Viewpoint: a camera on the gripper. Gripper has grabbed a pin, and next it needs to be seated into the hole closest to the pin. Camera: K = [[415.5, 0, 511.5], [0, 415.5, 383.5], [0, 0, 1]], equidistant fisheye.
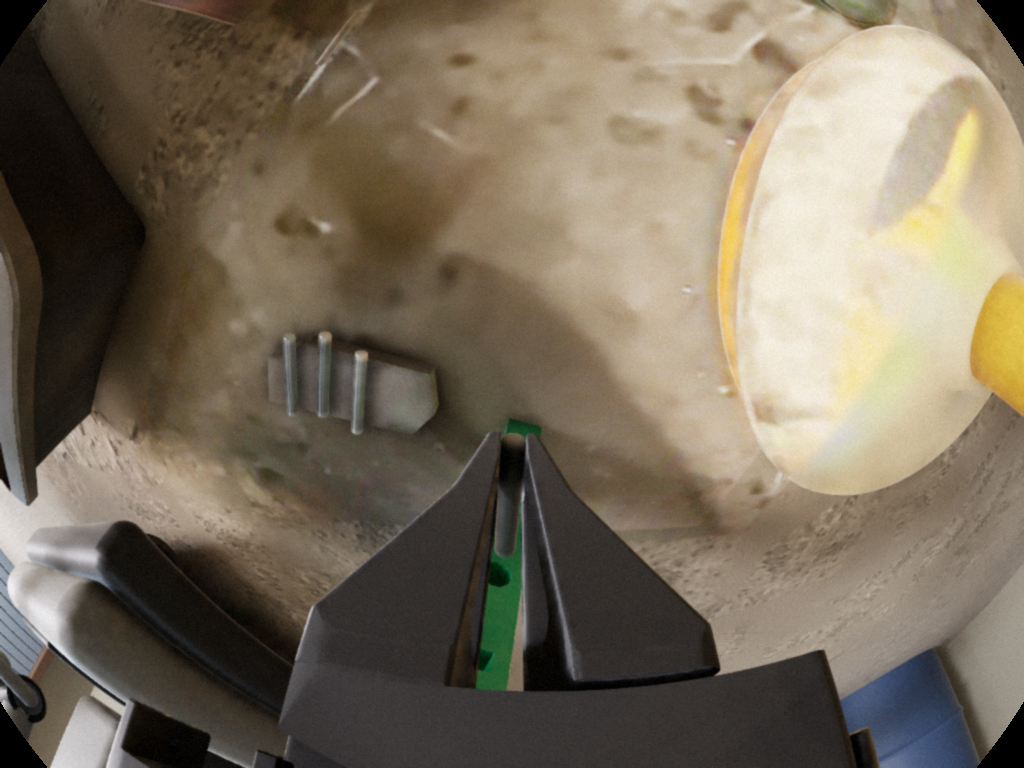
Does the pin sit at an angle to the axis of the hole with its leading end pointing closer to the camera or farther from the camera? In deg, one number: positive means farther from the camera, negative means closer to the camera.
5.9
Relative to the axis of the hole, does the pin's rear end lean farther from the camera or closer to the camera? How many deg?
Closer, 5.9°
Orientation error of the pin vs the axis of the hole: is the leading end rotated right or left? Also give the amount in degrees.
Right, 9.0°
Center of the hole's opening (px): x=497, y=574
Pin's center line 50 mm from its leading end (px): x=512, y=450
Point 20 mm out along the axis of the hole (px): x=509, y=544
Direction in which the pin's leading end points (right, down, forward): [-0.06, 0.84, 0.55]
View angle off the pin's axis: 33.8°
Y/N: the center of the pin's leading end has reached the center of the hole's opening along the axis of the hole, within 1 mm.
No
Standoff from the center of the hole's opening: 15.2 mm
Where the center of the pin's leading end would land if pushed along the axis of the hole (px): x=495, y=574
